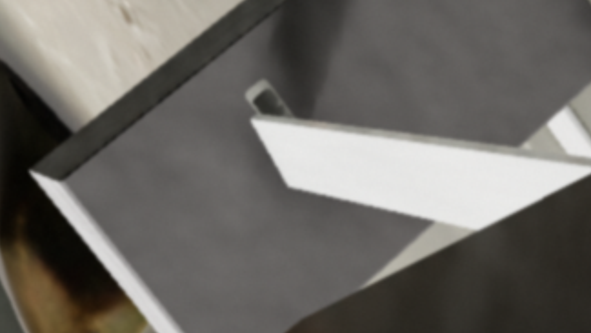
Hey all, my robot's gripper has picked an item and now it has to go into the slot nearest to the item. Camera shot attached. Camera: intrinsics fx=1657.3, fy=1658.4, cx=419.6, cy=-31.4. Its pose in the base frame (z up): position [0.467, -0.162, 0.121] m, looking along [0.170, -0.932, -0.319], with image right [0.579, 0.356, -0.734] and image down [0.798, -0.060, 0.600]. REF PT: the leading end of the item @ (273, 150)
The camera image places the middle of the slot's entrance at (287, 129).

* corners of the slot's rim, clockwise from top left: (251, 100), (268, 86), (322, 158), (305, 172)
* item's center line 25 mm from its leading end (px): (329, 160)
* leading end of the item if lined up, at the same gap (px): (293, 130)
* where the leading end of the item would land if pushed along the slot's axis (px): (267, 149)

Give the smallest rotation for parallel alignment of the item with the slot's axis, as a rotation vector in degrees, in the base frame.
[3, 0, 4]

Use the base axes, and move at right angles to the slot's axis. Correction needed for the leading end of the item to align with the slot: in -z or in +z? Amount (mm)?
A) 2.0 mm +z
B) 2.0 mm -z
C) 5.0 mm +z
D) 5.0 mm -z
D

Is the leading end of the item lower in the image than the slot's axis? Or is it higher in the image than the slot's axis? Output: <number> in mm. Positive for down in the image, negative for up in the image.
3.9

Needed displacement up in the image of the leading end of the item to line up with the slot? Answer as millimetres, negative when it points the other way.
3.9

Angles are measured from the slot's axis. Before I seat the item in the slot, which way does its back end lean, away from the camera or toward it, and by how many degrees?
Away from the camera, by 5.4 degrees.

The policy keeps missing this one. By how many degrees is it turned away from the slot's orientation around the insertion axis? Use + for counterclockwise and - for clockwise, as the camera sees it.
-6.6°

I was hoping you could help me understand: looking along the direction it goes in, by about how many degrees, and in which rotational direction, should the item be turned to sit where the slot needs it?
6.6° counterclockwise

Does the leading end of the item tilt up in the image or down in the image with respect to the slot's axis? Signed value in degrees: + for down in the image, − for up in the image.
-0.7

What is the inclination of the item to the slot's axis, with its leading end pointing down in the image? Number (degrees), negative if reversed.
-0.7

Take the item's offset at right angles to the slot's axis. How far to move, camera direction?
3.1 mm away from the camera.

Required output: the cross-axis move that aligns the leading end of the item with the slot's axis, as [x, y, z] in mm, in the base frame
[-0.4, 0.0, -5.0]
